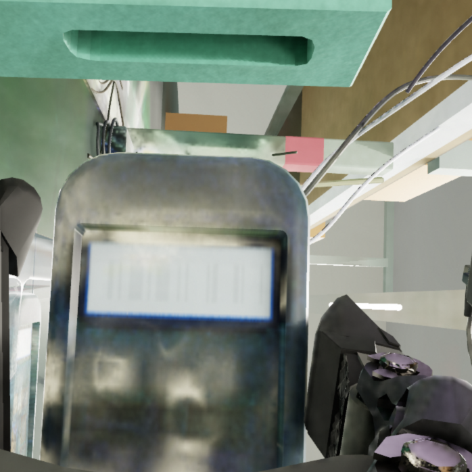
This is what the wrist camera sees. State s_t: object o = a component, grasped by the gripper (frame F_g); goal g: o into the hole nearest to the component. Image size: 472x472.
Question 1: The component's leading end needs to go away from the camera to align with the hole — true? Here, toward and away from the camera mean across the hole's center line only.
yes
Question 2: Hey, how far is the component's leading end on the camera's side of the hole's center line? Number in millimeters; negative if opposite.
3.7
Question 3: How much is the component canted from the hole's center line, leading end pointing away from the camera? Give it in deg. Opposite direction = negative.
0.1
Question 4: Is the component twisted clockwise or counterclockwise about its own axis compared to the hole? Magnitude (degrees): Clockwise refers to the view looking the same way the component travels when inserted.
clockwise, 1.9°
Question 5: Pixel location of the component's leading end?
(185, 157)
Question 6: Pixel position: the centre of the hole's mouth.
(189, 49)
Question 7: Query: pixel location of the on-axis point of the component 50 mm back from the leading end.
(176, 393)
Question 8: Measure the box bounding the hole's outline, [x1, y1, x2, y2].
[56, 29, 317, 67]
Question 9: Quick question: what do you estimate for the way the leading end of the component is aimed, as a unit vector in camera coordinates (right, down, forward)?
[0.03, -0.99, 0.11]
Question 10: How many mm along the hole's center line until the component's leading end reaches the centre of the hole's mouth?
25.9 mm
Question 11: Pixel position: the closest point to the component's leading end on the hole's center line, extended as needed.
(184, 161)
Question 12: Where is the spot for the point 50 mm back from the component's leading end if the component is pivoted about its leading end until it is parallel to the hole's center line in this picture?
(175, 393)
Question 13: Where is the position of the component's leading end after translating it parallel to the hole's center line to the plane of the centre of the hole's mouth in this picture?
(191, 41)
